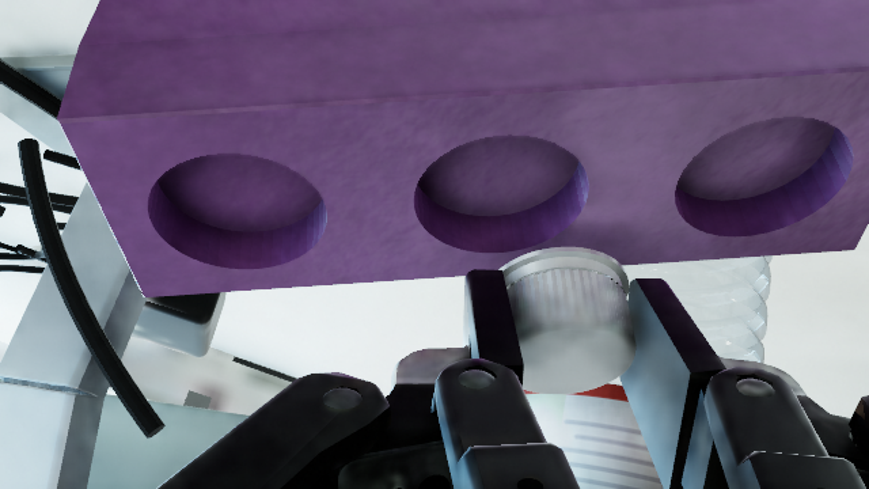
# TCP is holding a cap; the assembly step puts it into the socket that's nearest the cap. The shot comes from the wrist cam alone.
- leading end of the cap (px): (556, 288)
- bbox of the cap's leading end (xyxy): [485, 244, 628, 328]
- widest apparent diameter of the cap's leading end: 143 px
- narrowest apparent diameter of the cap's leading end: 82 px
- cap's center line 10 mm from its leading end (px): (562, 332)
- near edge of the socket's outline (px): (489, 136)
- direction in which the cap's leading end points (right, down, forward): [-0.03, -0.78, 0.62]
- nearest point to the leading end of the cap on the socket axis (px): (507, 247)
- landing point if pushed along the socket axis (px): (548, 241)
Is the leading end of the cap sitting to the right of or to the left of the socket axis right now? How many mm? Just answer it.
right, 8 mm
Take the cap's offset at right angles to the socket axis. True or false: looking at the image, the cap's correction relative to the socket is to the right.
False
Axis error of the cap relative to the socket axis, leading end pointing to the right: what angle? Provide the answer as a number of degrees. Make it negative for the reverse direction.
1
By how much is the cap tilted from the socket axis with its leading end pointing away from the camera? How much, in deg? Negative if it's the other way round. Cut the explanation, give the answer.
0
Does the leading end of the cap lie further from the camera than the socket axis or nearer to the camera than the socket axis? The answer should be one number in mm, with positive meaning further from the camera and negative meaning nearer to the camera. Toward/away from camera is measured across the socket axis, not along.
15
